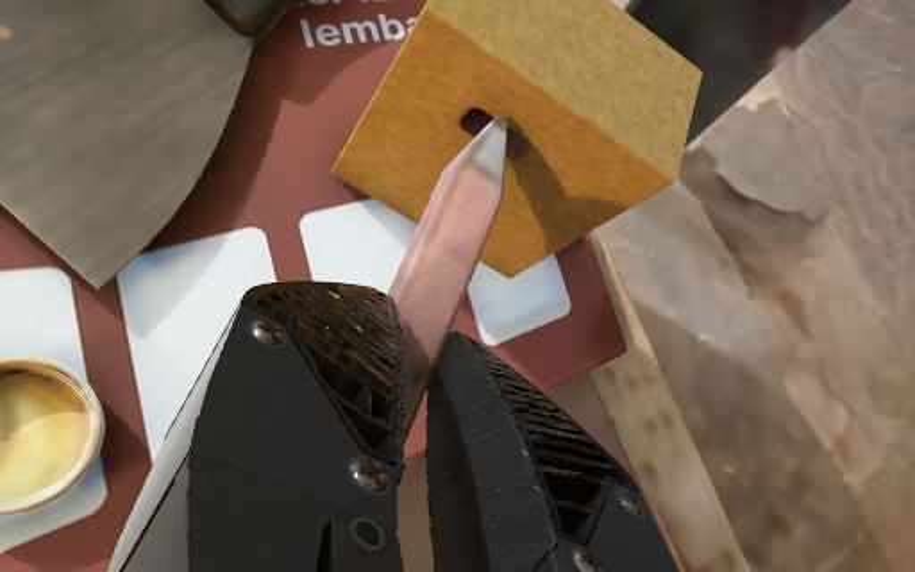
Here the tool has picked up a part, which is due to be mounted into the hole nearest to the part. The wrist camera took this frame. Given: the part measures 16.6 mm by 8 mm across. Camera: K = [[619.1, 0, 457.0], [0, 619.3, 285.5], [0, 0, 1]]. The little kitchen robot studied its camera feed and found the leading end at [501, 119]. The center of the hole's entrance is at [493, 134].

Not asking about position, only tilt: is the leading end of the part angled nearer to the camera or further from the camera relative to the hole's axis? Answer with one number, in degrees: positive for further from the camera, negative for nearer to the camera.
-6
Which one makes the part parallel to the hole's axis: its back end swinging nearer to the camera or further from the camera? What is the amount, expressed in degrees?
Nearer, 6°
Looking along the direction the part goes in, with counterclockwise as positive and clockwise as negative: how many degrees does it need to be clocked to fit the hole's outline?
6°
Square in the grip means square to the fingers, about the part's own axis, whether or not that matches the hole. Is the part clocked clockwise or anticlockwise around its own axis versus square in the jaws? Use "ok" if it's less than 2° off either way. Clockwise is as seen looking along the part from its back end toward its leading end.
Clockwise
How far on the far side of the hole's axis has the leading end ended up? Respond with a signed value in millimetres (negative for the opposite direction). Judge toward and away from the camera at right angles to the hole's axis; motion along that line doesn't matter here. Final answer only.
-10.7
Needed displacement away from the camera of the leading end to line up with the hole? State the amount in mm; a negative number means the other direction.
+10.7
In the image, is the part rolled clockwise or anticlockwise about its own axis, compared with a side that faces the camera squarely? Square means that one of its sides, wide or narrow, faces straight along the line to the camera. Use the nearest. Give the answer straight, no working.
Clockwise
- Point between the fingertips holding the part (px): [410, 327]
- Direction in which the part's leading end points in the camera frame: [0.36, -0.87, 0.35]
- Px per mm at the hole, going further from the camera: 2.4
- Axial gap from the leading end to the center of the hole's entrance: 3.5 mm
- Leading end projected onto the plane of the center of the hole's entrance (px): [505, 110]
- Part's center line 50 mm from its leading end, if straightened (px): [433, 273]
